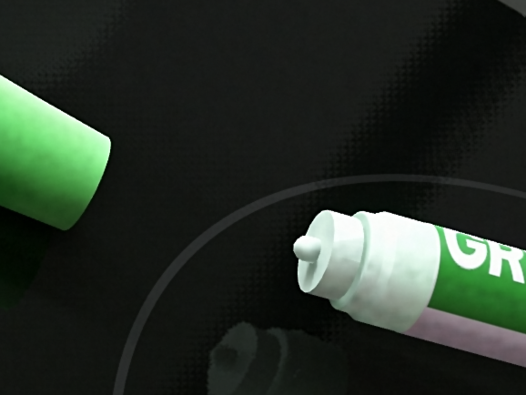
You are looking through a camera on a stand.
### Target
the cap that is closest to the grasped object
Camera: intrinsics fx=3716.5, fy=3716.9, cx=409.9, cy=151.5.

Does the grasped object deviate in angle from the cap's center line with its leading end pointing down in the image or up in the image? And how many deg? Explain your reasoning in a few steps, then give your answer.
Leading end at (294, 245)
30 mm back along its center line: (464, 292)
If it were straight, that would be at (457, 323)
The difference has a component of 31.5 px up in the image
At about 6.28 px/mm, that's 31.5 / 6.28 = 5.0 mm
Its back end leans asin(5.0 / 30) = 10° that way, so its leading end points down in the image
Answer: down, 10 degrees
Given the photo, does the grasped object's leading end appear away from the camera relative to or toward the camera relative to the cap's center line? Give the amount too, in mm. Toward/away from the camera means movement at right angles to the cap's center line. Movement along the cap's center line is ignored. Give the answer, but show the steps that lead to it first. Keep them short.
Leading end at (294, 245), cap at (85, 184)
Gap along the axis ≈ 34.6 mm
Pushed straight in, it lands at (100, 151)
Its miss has a component of 1.3 px away from the camera
Scale that way ≈ 1.48 px/mm
Offset = 1.3 / 1.48 = 0.9 mm
Answer: away, 0.9 mm
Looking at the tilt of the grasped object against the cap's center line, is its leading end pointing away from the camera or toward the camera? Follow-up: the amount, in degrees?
toward, 4 degrees
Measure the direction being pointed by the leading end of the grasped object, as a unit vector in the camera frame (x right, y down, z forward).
[-0.89, -0.26, -0.37]
